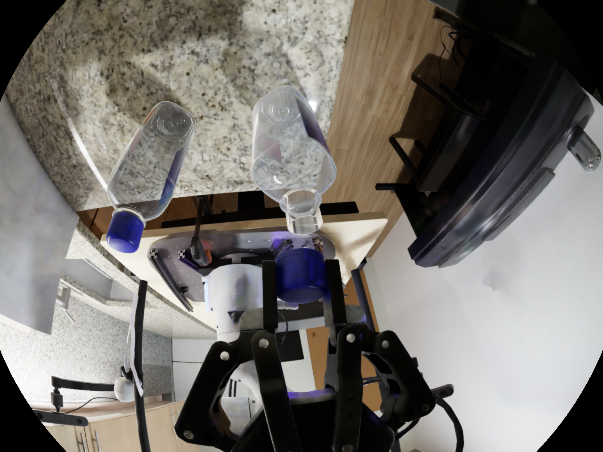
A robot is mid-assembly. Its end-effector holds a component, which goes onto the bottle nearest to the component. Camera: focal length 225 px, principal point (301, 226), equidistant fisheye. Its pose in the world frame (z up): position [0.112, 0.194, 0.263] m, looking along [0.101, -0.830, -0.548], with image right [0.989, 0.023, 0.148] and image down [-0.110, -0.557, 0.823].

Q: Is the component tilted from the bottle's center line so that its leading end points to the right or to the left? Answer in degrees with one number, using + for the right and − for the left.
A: +3.1
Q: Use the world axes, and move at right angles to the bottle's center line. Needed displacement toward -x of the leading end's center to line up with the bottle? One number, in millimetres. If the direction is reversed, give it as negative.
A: -8.6
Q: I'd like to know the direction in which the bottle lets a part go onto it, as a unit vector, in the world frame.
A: [0.00, 0.00, -1.00]
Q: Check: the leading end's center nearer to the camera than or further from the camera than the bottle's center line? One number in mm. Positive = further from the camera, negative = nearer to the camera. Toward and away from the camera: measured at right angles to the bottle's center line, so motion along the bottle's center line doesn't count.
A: -7.6
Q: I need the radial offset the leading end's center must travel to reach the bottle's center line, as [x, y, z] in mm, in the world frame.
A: [8.6, -6.7, 0.0]
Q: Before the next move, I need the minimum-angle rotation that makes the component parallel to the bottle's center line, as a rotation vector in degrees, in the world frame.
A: [6, 4, 0]
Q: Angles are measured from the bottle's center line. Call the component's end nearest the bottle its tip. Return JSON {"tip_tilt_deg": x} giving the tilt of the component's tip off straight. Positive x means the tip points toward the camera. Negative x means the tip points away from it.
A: {"tip_tilt_deg": -6.8}
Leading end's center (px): (299, 262)
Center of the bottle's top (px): (305, 225)
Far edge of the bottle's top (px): (306, 234)
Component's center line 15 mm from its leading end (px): (301, 284)
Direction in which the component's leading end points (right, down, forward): [-0.08, -0.76, 0.64]
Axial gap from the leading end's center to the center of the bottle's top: 30.5 mm
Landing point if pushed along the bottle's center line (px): (293, 221)
